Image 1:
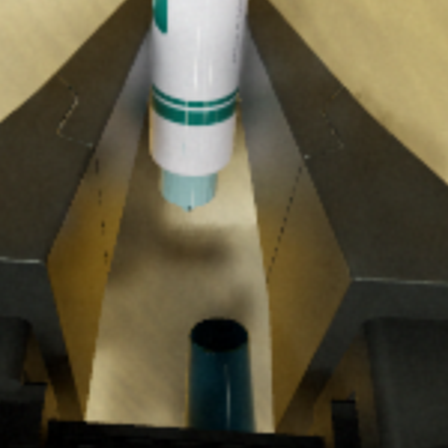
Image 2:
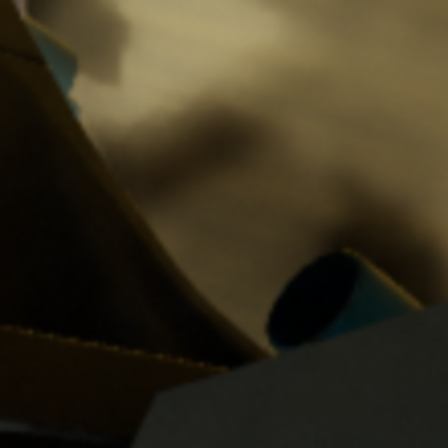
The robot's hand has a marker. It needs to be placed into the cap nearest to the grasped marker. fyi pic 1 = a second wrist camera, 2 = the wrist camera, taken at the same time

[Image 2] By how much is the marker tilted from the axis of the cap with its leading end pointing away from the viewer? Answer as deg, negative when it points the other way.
13.9
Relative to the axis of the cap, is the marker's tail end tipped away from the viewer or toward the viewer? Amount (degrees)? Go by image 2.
13.9° toward
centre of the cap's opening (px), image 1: [219, 334]
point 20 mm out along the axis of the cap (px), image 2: [178, 172]
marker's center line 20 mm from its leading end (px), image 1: [191, 133]
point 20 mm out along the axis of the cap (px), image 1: [217, 254]
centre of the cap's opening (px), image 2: [312, 300]
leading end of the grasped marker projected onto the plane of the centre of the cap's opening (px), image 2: [272, 307]
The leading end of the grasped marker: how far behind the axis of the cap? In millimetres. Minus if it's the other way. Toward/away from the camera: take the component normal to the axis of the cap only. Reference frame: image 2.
5.5
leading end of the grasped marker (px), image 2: [76, 121]
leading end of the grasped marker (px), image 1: [187, 209]
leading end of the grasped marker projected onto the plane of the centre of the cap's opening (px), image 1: [191, 330]
